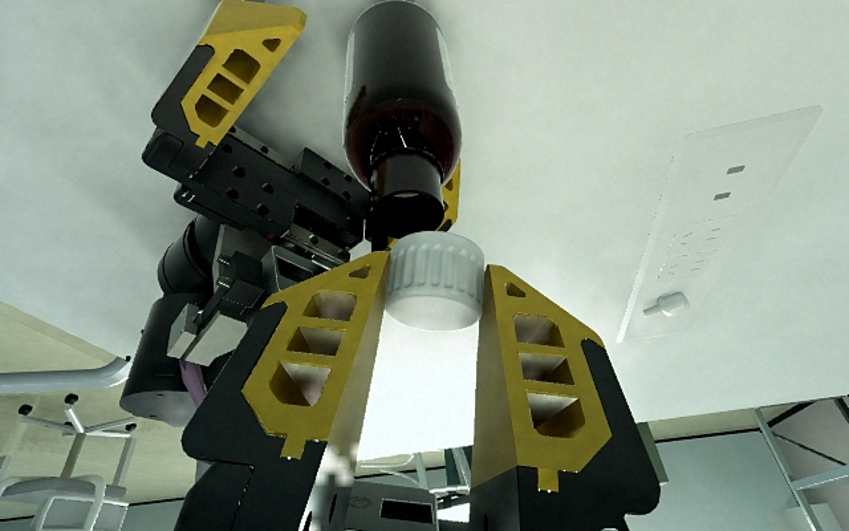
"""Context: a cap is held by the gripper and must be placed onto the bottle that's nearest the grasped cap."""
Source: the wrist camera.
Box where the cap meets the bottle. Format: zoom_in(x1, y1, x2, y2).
zoom_in(280, 100, 520, 340)
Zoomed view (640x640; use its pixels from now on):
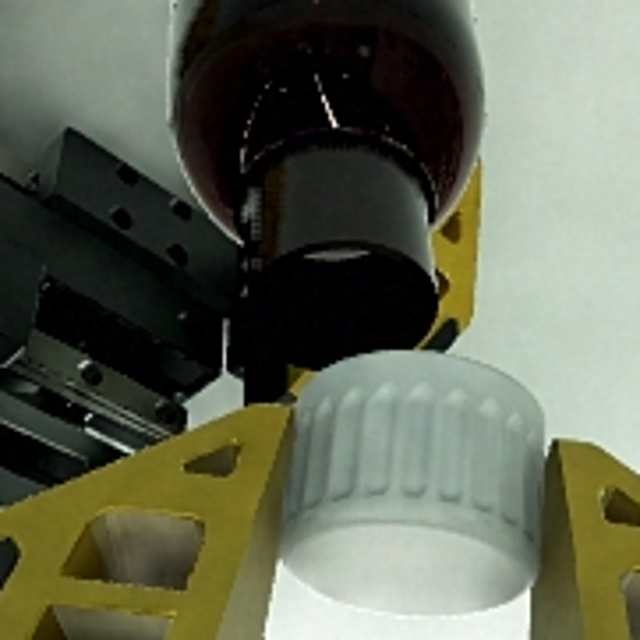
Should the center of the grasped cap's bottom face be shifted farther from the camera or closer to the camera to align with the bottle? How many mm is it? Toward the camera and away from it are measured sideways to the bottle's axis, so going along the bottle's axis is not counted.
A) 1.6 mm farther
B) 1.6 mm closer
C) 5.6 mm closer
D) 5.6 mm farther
A
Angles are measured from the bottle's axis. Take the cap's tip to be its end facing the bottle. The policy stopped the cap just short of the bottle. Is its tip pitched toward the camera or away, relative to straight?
Its tip is pitched toward the camera.
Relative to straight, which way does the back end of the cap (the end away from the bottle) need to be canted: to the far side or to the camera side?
Camera side
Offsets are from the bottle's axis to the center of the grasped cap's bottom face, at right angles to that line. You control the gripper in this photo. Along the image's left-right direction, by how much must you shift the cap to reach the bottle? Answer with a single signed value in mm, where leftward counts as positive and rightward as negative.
+8.6 mm
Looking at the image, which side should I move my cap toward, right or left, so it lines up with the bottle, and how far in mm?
Left, 8.6 mm
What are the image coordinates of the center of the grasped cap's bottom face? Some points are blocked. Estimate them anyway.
[420, 420]
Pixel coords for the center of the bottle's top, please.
[341, 311]
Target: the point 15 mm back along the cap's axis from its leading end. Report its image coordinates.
[410, 533]
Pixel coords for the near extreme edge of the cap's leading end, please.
[415, 349]
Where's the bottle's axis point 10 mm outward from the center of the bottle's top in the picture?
[345, 370]
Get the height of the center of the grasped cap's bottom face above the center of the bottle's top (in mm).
20.0
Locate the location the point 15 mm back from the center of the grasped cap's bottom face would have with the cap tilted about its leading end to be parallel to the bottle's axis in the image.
[432, 528]
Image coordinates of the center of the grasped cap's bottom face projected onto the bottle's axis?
[349, 435]
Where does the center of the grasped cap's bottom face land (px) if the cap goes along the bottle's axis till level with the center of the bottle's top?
[406, 296]
